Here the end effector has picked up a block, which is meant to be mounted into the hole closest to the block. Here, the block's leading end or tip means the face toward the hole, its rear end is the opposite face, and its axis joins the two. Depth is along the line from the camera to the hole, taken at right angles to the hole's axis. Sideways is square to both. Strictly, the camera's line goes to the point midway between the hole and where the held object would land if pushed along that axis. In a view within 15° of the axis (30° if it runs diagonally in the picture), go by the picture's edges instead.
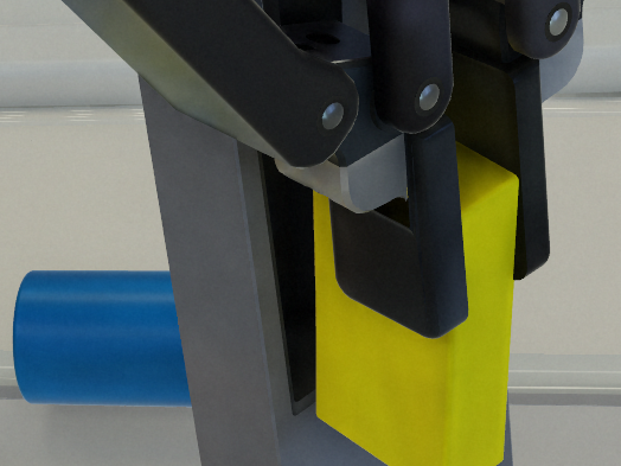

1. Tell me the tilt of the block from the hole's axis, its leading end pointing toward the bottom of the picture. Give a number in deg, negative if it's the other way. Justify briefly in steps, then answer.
Leading end at x=344, y=261
20 mm back along its center line: x=437, y=320
If it were straight, that would be at x=436, y=312
The difference has a component of 7.4 px toward the bottom of the picture
At about 6.43 px/mm, that's 7.4 / 6.43 = 1.2 mm
Its rear end leans asin(1.2 / 20) = 3° that way, so its leading end points toward the top of the picture
=> -3
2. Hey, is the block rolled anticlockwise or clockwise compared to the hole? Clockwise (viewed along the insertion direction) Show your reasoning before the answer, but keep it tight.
Across its leading end, its midline runs from x=311, y=282 to x=375, y=240
Matched to the hole, that would run from x=311, y=283 to x=375, y=239
So it's rolled about 2° clockwise
=> clockwise
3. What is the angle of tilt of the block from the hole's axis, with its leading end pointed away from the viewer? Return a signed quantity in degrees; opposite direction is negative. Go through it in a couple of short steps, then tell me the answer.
If it were straight, the block would be seen about 54° from end-on
It's seen about 58° from end-on
Its rear end leans 58 - 54 = 4° away from the viewer, so its leading end points toward the viewer
=> -4
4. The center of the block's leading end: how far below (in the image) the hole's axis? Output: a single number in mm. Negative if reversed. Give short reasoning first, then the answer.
Leading end at x=344, y=261, hole at x=316, y=227
Gap along the axis ≈ 8.1 mm
Pushed straight in, it lands at x=308, y=242
Its miss has a component of 16.5 px toward the bottom of the picture
Scale that way ≈ 6.12 px/mm
Offset = 16.5 / 6.12 = 2.7 mm
=> +2.7
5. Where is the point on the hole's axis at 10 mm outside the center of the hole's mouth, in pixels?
x=361, y=251
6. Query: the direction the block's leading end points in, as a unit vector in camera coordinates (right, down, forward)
[-0.64, -0.41, 0.65]
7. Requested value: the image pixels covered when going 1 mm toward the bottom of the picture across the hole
6.1
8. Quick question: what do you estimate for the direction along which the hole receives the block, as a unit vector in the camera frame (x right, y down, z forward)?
[-0.63, -0.34, 0.70]
